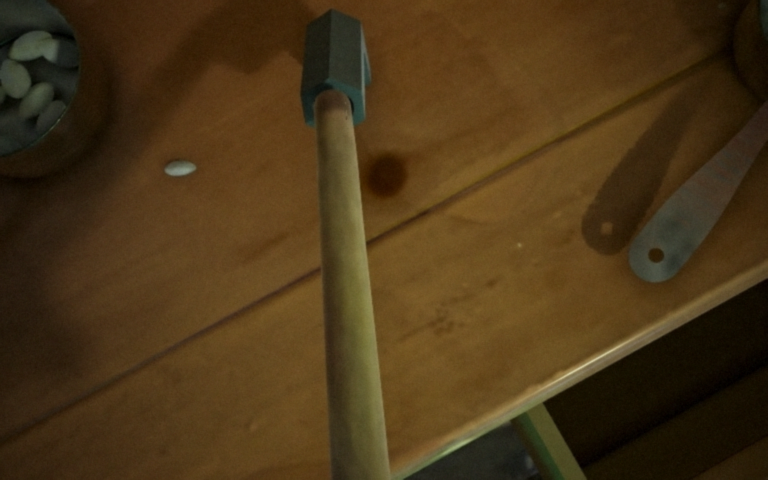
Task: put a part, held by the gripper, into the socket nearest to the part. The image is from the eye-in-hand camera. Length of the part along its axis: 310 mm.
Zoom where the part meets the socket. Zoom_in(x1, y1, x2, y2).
zoom_in(260, 30, 410, 180)
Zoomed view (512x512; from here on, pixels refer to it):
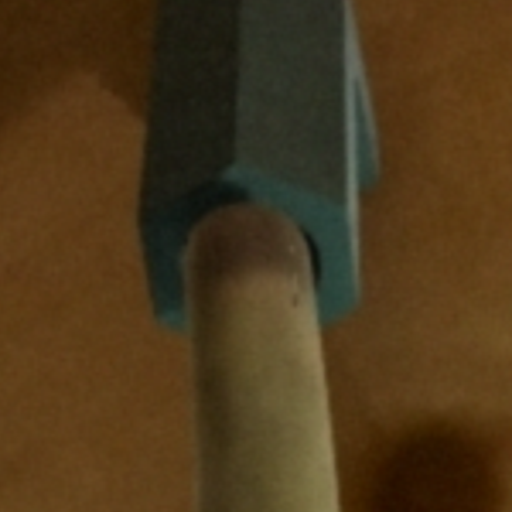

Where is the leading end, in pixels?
[244, 239]

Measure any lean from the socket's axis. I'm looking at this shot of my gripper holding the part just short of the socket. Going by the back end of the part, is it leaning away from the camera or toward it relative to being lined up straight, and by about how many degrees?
Away from the camera, 3°

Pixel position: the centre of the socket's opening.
[249, 266]

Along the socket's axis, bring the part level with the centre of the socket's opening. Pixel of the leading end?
[246, 207]

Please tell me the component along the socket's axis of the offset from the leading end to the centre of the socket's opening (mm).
5 mm

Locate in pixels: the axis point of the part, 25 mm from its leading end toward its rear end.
[258, 415]

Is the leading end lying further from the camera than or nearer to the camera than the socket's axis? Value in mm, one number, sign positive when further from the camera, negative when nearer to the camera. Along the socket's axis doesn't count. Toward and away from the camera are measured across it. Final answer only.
-7

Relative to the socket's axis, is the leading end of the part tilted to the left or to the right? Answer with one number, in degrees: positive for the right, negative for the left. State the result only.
-4

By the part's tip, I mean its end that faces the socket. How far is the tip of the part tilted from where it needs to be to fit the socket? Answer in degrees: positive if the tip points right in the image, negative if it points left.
-4°

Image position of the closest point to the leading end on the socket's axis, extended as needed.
[248, 299]

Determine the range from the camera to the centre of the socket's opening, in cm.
24.3 cm
